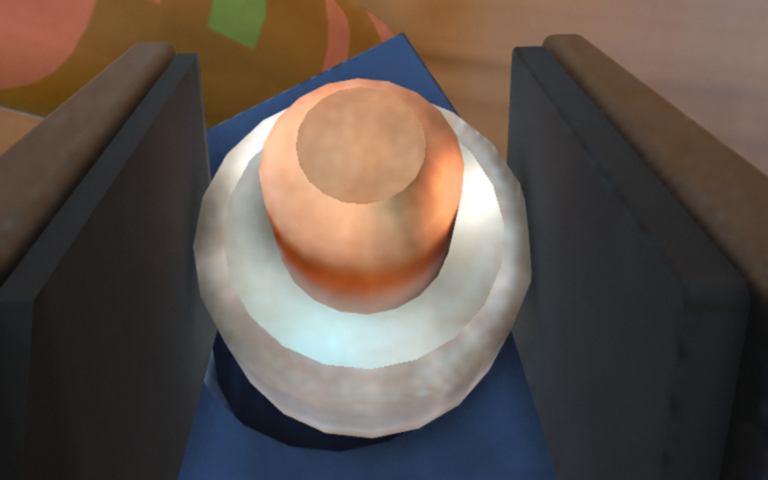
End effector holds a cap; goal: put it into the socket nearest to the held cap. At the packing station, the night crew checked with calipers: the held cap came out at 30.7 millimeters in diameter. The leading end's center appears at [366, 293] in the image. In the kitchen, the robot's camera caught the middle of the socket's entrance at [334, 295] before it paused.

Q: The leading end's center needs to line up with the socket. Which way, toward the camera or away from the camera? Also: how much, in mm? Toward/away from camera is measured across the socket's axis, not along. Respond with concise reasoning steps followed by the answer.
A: Leading end at [366, 293], socket at [334, 295]
Gap along the axis ≈ 10.0 mm
Pushed straight in, it lands at [366, 317]
Its miss has a component of 24.4 px toward the camera
Scale that way ≈ 8.06 px/mm
Offset = 24.4 / 8.06 = 3.0 mm
Answer: 3.0 mm away

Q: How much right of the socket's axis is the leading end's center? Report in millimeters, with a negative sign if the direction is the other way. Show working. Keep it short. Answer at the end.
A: Leading end at [366, 293], socket at [334, 295]
Gap along the axis ≈ 10.0 mm
Pushed straight in, it lands at [366, 317]
Its miss has a component of 30.2 px right
Scale that way ≈ 8.35 px/mm
Offset = 30.2 / 8.35 = 3.6 mm
Answer: 3.6

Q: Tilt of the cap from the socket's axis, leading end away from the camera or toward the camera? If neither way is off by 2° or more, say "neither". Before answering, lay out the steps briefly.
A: If it were straight, the cap would be seen about 16° from end-on
It's seen about 17° from end-on
Its rear end leans 17 - 16 = 1° away from the camera, so its leading end points toward the camera
Answer: neither

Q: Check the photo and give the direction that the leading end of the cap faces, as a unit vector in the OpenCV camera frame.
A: [-0.01, 0.35, 0.94]

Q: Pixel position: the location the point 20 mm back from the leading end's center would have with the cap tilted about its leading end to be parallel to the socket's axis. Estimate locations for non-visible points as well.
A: [363, 230]
